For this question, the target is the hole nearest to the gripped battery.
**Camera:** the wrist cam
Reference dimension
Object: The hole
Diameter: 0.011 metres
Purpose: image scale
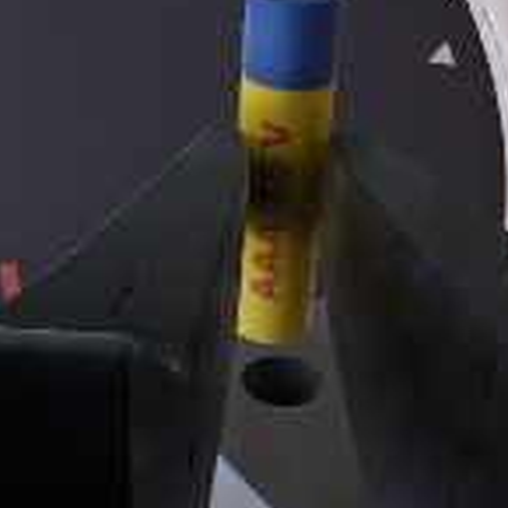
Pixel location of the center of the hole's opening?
(282, 380)
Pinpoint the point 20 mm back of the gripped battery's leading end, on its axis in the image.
(280, 180)
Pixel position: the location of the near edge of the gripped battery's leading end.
(265, 346)
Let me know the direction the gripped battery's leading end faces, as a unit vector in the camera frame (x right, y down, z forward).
[-0.04, 0.93, 0.37]
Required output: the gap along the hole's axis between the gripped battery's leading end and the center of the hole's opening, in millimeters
11.3
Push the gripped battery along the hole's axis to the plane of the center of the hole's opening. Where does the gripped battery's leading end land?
(261, 392)
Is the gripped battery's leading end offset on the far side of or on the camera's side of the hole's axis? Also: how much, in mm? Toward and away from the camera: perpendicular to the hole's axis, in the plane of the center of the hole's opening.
3.0 mm to the camera's side
